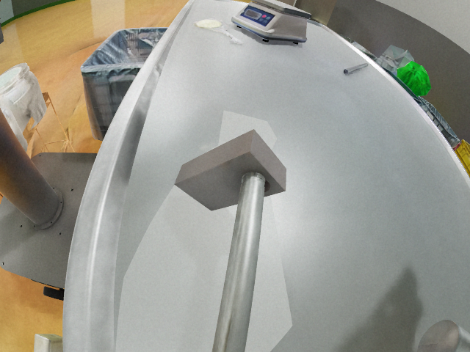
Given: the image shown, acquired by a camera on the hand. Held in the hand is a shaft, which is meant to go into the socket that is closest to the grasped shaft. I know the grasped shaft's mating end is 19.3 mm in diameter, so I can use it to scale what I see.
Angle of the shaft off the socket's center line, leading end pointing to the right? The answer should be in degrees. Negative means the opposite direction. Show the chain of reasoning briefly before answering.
Leading end at x=253, y=178
50 mm back along its center line: x=246, y=234
If it were straight, that would be at x=245, y=234
The difference has a component of 1.3 px to the right
At about 1.42 px/mm, that's 1.3 / 1.42 = 0.9 mm
Its back end leans asin(0.9 / 50) = 1° that way, so its leading end points to the left
Answer: -1
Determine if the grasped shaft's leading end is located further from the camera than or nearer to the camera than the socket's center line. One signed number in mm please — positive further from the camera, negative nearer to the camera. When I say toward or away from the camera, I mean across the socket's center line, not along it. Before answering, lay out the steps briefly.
Leading end at x=253, y=178, socket at x=258, y=185
Gap along the axis ≈ 0.3 mm
Pushed straight in, it lands at x=253, y=178
Its miss has a component of 6.9 px nearer to the camera
Scale that way ≈ 0.71 px/mm
Offset = 6.9 / 0.71 = 9.7 mm
Answer: -9.7
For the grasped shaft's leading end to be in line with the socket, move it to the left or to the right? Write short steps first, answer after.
Leading end at x=253, y=178, socket at x=258, y=185
Gap along the axis ≈ 0.3 mm
Pushed straight in, it lands at x=253, y=178
Its miss has a component of 5.3 px to the left
Scale that way ≈ 1.18 px/mm
Offset = 5.3 / 1.18 = 4.5 mm
Answer: Right
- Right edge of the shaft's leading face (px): x=265, y=179
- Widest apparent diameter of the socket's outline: 25 px
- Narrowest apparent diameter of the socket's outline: 15 px
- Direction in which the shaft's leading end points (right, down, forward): [0.15, -0.78, 0.61]
